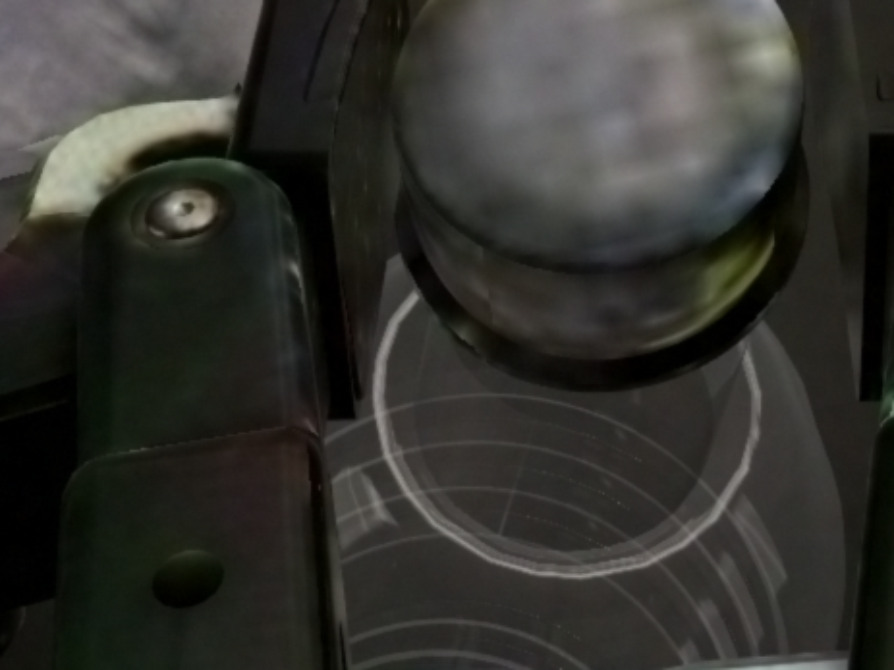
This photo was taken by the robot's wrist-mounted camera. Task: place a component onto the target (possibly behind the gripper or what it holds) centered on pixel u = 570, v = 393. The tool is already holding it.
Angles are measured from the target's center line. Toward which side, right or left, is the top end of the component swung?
left
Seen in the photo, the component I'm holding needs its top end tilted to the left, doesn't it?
No
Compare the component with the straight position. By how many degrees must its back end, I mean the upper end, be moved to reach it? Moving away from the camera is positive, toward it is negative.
+11°
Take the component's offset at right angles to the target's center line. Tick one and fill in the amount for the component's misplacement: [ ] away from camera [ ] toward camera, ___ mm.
Away from camera, 3.3 mm
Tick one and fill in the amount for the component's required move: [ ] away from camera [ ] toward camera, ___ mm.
Toward camera, 3.3 mm
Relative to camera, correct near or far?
Near
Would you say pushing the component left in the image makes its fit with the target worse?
Yes
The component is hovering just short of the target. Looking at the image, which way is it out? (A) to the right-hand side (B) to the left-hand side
B
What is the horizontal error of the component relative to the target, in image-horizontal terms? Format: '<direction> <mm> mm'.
left 1.2 mm
